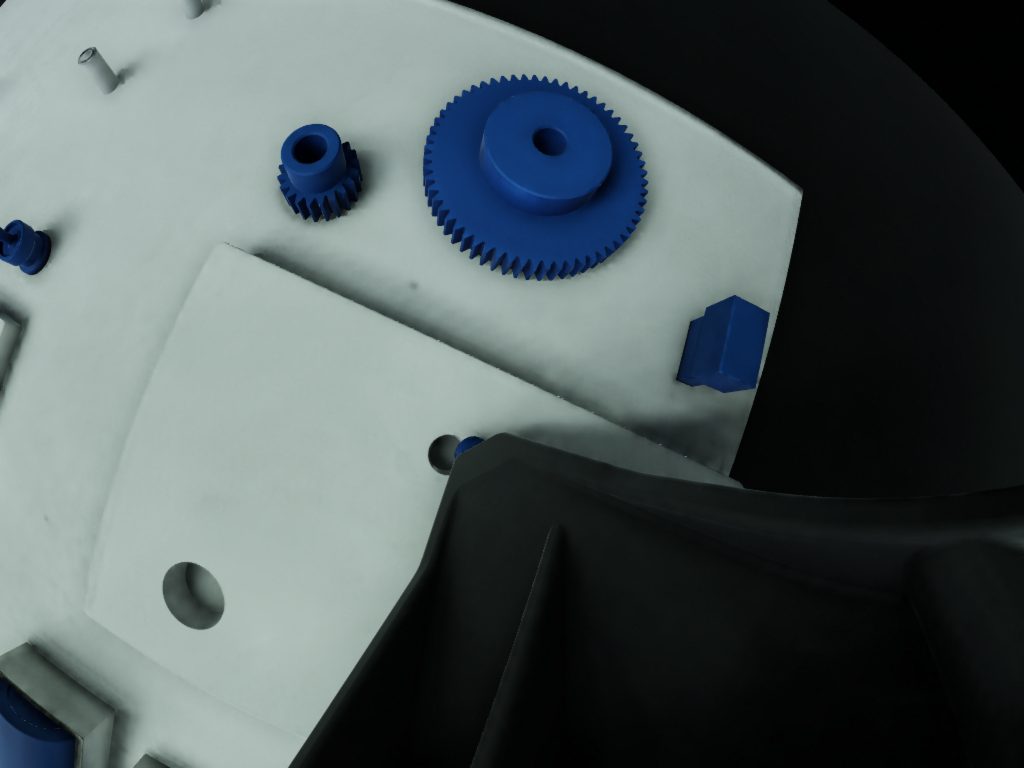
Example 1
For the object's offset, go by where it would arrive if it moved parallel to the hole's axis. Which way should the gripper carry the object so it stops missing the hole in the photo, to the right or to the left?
It should carry it to the left.
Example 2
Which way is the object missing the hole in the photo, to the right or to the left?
It's missing it to the right.
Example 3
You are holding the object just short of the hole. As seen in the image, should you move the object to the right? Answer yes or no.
No
